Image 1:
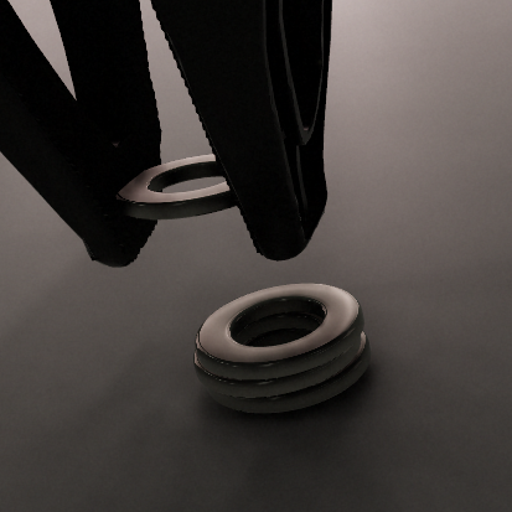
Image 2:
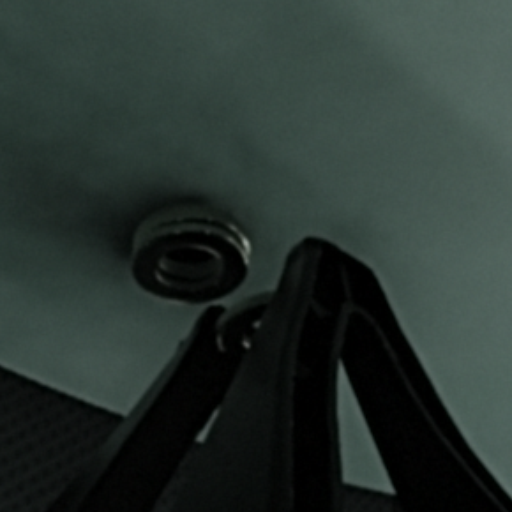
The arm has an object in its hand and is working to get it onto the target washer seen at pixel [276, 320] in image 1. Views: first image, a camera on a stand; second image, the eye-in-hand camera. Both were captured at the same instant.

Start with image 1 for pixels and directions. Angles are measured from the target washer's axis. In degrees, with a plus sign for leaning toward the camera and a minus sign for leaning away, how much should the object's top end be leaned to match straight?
+3.0°
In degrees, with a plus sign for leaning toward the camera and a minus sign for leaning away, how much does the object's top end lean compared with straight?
-3.0°
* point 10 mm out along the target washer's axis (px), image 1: (258, 241)
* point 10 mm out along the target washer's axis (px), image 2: (191, 318)
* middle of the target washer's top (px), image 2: (190, 270)
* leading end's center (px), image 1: (196, 191)
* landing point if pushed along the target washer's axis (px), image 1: (220, 288)
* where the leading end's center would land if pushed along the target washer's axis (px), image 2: (270, 260)
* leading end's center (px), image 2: (278, 324)
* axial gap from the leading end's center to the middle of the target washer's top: 13 mm
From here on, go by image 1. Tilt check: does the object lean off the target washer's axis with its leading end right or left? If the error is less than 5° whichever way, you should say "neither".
neither
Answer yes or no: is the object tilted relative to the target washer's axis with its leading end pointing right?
no
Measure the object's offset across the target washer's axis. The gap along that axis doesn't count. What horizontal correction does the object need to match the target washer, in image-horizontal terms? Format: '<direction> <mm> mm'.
right 6 mm
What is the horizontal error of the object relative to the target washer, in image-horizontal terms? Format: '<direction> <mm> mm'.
left 6 mm
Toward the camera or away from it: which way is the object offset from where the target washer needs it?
Away
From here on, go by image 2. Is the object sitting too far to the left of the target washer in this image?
No
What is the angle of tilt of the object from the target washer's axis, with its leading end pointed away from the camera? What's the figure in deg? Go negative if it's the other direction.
-3.9
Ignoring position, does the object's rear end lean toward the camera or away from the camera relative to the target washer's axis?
away
